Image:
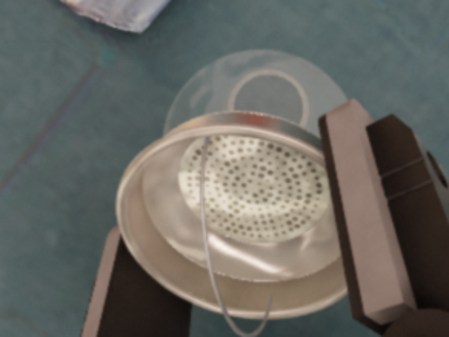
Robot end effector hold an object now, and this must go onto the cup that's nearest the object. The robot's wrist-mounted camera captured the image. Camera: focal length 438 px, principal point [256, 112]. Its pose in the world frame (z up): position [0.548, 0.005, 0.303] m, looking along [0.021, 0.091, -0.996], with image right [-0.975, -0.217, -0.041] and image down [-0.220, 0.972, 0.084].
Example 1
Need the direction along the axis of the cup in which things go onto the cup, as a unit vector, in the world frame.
[0.00, 0.00, -1.00]
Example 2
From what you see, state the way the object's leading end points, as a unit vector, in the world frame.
[-0.01, -0.45, -0.89]
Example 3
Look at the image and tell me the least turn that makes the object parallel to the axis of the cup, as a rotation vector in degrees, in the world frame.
[27, -1, 0]
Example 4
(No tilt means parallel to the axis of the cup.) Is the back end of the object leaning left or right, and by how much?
Left, 6°
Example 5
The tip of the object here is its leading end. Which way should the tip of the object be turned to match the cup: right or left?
Left
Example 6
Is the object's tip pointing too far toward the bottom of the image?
No
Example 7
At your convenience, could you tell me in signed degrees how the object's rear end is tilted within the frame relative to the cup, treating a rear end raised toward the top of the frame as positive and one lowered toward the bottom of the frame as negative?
-26°
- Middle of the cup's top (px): [260, 149]
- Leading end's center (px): [252, 187]
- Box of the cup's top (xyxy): [161, 49, 361, 246]
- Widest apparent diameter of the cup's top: 200 px
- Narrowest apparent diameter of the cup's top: 195 px
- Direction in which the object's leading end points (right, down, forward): [0.14, -0.51, 0.85]
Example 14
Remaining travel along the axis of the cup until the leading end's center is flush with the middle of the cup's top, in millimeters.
Can't tell exactly when looking along the axis: probably 35 to 50 mm. A look from the side would settle it.
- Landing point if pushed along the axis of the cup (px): [259, 151]
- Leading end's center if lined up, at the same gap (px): [253, 185]
